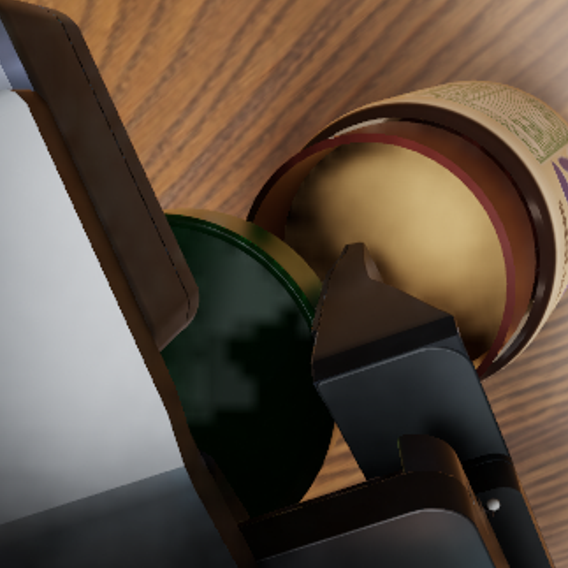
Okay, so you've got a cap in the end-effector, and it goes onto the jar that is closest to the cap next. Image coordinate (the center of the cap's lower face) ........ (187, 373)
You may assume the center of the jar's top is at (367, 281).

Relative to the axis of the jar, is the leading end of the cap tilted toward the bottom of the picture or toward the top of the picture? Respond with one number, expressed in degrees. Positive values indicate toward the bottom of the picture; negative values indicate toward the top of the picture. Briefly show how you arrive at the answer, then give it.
Leading end at (187, 373)
10 mm back along its center line: (174, 382)
If it were straight, that would be at (161, 390)
The difference has a component of 9.3 px toward the top of the picture
At about 4.78 px/mm, that's 9.3 / 4.78 = 1.9 mm
Its rear end leans asin(1.9 / 10) = 11° that way, so its leading end points toward the bottom of the picture
Answer: 11
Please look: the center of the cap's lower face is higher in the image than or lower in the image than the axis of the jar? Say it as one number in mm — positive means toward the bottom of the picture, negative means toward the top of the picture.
16.6
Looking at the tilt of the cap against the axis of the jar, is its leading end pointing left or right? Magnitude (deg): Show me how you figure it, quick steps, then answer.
Leading end at (187, 373)
10 mm back along its center line: (174, 382)
If it were straight, that would be at (161, 390)
The difference has a component of 11.5 px right
At about 4.55 px/mm, that's 11.5 / 4.55 = 2.5 mm
Its rear end leans asin(2.5 / 10) = 14° that way, so its leading end points left
Answer: left, 14°
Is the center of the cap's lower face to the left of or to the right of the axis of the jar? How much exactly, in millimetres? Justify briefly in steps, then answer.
Leading end at (187, 373), jar at (367, 281)
Gap along the axis ≈ 24.7 mm
Pushed straight on, it lands at (243, 336)
Its miss has a component of 123.3 px left
Scale that way ≈ 4.37 px/mm
Offset = 123.3 / 4.37 = 28.2 mm
Answer: left, 28.2 mm
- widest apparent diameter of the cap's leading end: 325 px
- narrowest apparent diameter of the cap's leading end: 307 px
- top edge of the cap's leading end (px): (193, 208)
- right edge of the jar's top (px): (515, 303)
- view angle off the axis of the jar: 25°
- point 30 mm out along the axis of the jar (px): (308, 325)
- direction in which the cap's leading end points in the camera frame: [0.22, -0.20, 0.95]
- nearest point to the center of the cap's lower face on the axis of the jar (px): (320, 316)
